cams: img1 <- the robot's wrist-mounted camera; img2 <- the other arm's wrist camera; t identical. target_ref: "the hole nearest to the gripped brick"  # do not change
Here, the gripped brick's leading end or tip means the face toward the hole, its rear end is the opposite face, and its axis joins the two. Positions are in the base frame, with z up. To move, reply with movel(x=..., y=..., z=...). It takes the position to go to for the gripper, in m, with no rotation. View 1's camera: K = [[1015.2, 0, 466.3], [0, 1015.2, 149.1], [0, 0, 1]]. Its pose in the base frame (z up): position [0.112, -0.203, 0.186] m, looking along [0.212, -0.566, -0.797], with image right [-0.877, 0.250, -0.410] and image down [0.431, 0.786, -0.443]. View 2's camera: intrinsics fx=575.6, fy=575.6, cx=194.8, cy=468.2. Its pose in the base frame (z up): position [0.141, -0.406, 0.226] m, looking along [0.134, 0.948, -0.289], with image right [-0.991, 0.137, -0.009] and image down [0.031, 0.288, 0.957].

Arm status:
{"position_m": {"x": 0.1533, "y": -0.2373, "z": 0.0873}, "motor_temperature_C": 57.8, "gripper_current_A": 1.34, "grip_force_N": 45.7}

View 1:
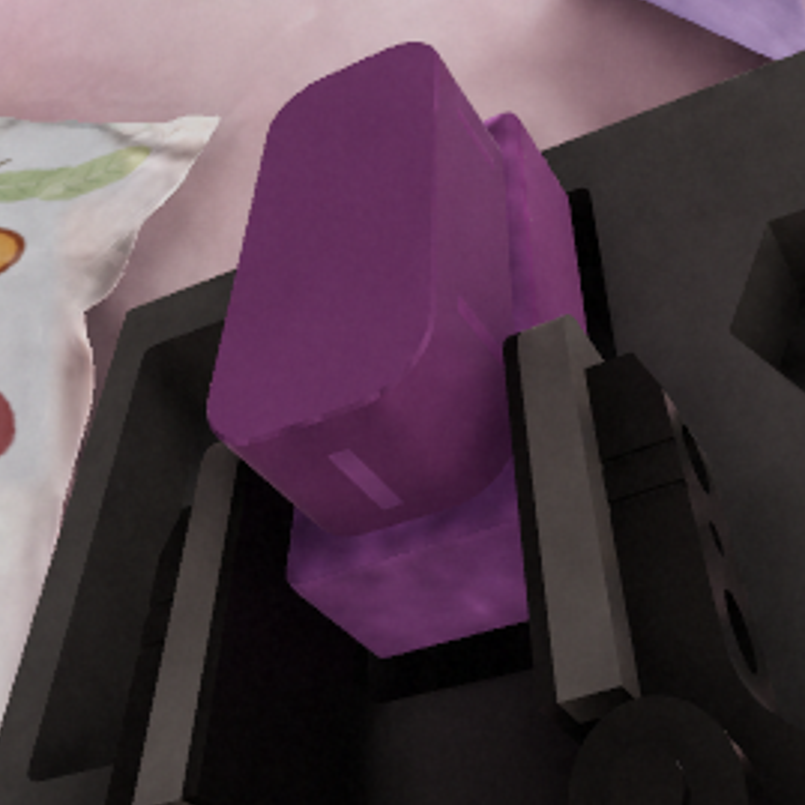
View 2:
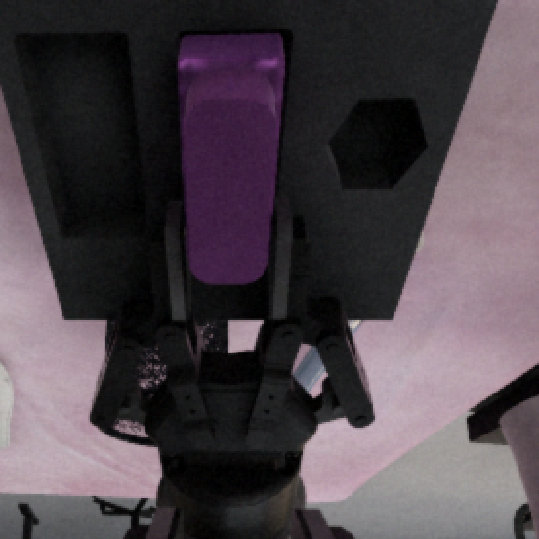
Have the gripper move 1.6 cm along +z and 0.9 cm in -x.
movel(x=0.1443, y=-0.2373, z=0.1033)
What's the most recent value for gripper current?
1.34 A
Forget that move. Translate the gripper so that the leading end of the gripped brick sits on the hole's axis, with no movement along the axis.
movel(x=0.1529, y=-0.2358, z=0.0878)
